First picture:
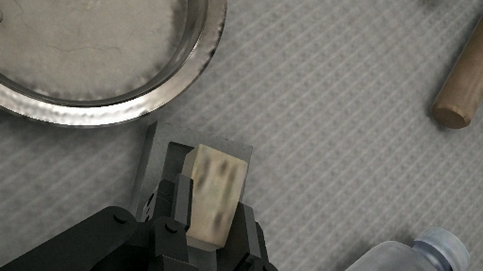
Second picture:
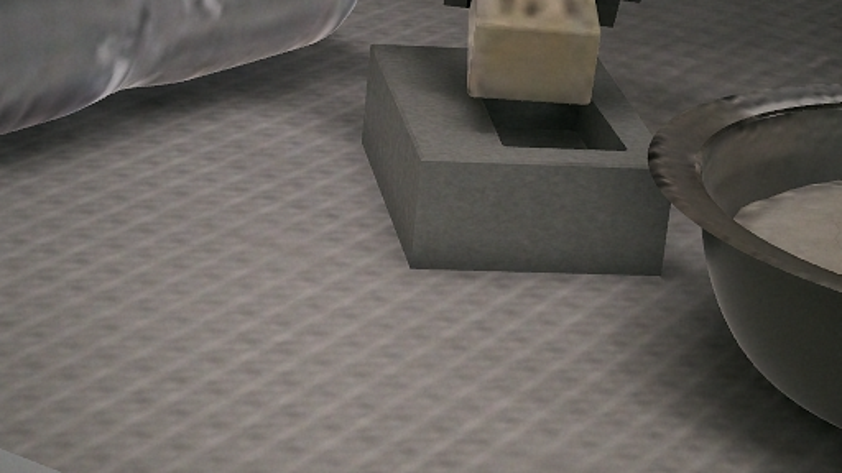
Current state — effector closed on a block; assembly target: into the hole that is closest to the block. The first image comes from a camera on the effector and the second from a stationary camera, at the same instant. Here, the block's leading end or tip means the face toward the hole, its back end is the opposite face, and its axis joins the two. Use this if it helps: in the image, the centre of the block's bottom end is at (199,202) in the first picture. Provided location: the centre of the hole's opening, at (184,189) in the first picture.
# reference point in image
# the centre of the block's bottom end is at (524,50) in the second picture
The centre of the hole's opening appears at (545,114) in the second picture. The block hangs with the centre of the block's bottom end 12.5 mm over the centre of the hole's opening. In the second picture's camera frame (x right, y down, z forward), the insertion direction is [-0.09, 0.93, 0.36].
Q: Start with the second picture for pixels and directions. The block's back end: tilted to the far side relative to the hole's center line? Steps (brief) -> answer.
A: Leading end at (524,50)
10 mm back along its center line: (529,9)
If it were straight, that would be at (529,5)
The difference has a component of 3.0 px to the near side
At about 1.3 px/mm, that's 3.0 / 1.3 = 2.3 mm
Its back end leans asin(2.3 / 10) = 13° that way, so its leading end points to the far side
Final answer: No
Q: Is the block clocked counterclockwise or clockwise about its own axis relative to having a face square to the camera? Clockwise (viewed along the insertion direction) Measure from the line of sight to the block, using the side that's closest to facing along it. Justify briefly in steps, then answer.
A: Across its leading end, its midline runs from (464,45) to (583,54)
Square to the camera, that would run from (464,42) to (583,57)
So it's rolled about 6° counterclockwise
Final answer: Counterclockwise
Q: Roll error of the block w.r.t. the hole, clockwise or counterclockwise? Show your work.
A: Across its leading end, its midline runs from (464,45) to (583,54)
Matched to the hole, that would run from (465,49) to (582,50)
So it's rolled about 7° clockwise
Final answer: Clockwise
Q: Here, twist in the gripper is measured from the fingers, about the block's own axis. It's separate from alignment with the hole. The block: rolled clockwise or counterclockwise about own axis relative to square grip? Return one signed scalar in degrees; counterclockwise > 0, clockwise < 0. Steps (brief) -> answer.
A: Across its leading end, its midline runs from (464,45) to (583,54)
Square in the fingers, that would run from (464,42) to (583,57)
So it's rolled about 6° counterclockwise
Final answer: +6
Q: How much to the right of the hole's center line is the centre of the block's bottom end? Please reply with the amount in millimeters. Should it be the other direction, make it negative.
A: -6.1
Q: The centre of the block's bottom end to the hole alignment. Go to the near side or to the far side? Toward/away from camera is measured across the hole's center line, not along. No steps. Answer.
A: Near side
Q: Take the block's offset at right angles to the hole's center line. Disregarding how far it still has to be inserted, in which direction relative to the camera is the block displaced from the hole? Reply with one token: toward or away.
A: away
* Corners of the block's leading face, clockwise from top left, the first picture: (186,153), (232,171), (213,253), (162,237)
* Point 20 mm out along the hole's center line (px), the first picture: (196,189)
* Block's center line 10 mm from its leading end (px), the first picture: (207,198)
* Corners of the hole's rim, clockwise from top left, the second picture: (468,80), (585,85), (628,151), (503,146)
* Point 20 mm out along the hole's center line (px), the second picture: (556,25)
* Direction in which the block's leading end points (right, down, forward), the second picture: [-0.09, 0.82, 0.57]
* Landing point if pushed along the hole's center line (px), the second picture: (518,105)
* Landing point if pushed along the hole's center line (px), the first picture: (192,201)
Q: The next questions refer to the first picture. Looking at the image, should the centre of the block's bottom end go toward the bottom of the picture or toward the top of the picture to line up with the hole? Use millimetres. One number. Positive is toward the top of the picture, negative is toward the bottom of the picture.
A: +6.1
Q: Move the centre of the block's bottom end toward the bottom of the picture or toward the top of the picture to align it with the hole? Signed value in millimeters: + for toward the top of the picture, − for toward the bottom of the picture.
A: +6.1
